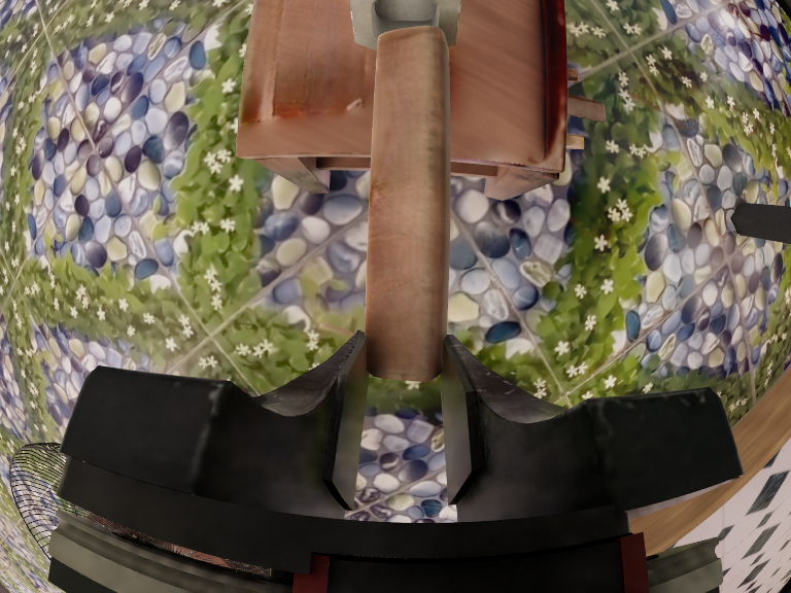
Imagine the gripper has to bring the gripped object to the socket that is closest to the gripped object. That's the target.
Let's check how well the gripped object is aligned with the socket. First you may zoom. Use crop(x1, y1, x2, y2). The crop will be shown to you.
crop(220, 0, 530, 310)
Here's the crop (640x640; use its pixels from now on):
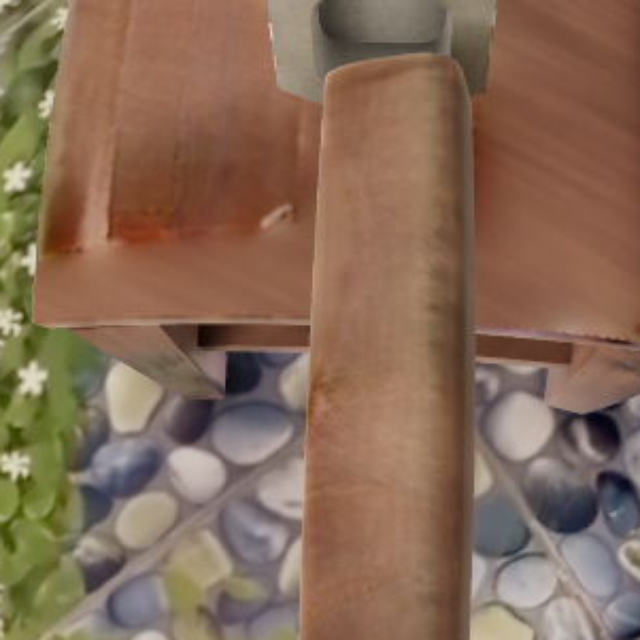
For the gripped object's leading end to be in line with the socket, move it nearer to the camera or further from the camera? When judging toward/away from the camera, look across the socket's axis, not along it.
nearer
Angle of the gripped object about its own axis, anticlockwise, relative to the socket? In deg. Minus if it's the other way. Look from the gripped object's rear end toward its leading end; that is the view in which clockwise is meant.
15
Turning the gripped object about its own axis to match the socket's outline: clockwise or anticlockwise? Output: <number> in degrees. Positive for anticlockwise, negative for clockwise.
-15
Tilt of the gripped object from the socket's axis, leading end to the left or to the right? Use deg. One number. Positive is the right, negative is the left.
1
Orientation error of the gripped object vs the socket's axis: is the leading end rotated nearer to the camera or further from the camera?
nearer
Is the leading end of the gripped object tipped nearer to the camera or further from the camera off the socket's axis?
nearer
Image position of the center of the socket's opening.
(381, 43)
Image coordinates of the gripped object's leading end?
(400, 84)
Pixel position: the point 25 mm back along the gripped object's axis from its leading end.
(398, 171)
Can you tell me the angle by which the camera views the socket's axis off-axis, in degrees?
35
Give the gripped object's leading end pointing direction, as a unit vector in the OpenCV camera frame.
[0.03, -1.00, -0.01]
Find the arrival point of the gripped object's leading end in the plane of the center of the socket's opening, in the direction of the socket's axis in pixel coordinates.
(400, 63)
